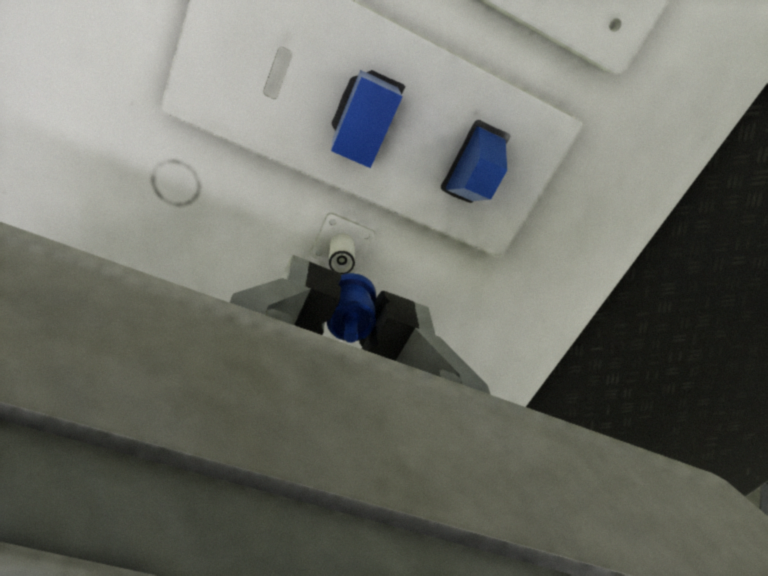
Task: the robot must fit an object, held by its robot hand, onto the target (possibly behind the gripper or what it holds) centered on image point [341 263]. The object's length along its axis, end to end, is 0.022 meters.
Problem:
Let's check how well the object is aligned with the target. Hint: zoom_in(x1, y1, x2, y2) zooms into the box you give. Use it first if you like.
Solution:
zoom_in(260, 240, 380, 360)
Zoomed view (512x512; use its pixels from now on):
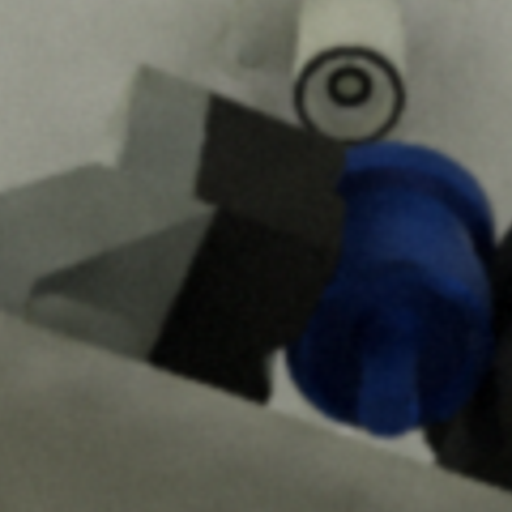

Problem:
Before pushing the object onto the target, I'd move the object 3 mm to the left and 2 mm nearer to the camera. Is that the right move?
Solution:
Not yet. Swing the object's tail end 2 deg nearer to the camera, pivoting on its leading end. Then make that move, and guide it straight on.

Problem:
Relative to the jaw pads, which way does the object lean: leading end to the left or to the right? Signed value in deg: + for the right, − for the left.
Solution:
0

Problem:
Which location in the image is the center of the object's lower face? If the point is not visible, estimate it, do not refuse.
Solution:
[390, 230]

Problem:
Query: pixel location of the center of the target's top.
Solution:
[349, 99]

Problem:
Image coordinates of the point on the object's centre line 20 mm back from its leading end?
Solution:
[388, 397]

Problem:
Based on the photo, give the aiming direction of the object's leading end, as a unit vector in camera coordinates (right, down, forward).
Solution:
[-0.04, -0.51, 0.86]

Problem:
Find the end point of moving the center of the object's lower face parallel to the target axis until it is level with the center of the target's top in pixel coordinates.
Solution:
[390, 125]

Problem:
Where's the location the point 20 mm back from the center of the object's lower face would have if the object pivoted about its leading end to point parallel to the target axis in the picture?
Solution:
[391, 386]
